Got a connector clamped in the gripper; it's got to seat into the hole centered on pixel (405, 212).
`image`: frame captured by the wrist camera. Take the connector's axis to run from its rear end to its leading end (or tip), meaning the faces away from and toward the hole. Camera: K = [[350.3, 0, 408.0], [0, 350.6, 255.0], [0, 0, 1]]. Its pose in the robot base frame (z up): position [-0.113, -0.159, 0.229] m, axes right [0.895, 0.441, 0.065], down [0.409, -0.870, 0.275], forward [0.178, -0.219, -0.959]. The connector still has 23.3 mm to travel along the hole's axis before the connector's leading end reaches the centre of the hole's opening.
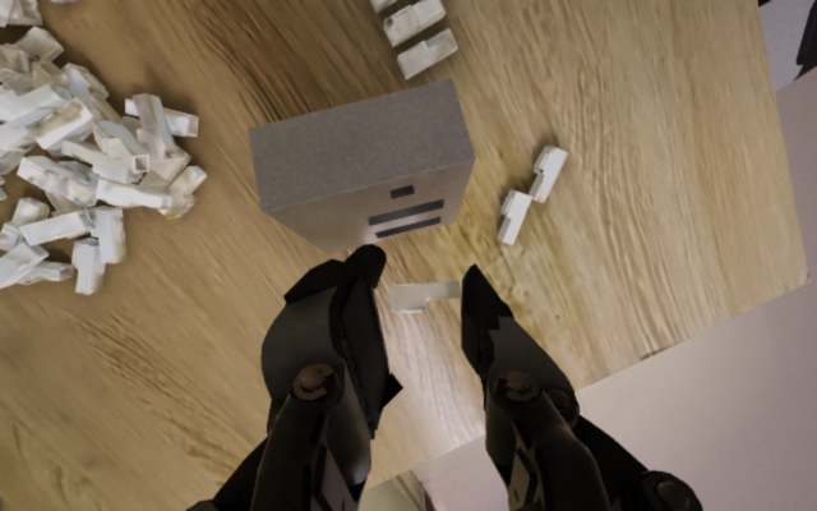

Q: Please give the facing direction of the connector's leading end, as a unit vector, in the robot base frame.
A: [-0.49, 0.82, -0.30]
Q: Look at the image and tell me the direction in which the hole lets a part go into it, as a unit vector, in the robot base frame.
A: [-0.57, 0.69, -0.45]
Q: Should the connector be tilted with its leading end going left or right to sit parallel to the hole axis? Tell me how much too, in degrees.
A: 8.9° left
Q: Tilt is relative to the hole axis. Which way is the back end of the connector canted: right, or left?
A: It's canted left.
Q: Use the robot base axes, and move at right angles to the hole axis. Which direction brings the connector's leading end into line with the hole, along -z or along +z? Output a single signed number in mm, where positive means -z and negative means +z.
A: -14
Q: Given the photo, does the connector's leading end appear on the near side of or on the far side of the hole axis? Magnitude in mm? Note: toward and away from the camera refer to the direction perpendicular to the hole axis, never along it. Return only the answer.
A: 15 mm to the far side
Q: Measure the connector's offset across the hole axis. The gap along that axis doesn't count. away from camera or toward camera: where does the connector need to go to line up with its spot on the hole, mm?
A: toward camera, 15 mm
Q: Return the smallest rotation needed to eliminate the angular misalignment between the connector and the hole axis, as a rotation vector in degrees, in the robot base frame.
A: [-10, -3, 8]
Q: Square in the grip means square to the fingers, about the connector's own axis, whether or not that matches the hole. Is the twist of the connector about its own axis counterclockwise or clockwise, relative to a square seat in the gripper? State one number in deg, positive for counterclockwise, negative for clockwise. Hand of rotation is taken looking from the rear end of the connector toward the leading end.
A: -1.1
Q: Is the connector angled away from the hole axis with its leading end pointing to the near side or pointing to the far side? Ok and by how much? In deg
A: 9.2° to the near side
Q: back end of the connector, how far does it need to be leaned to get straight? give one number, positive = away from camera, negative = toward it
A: -9.2°
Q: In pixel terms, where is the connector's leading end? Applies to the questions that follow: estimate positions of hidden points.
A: (423, 283)
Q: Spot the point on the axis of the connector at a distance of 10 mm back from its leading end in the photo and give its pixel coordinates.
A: (425, 310)
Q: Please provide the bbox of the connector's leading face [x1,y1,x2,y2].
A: [387, 279, 459, 287]
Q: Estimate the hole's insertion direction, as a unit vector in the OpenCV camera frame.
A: [-0.24, -0.95, 0.18]
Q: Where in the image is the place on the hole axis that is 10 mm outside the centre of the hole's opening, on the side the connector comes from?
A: (412, 240)
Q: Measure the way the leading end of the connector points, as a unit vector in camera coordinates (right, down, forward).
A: [-0.09, -1.00, 0.02]
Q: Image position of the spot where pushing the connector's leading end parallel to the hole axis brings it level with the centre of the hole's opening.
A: (408, 224)
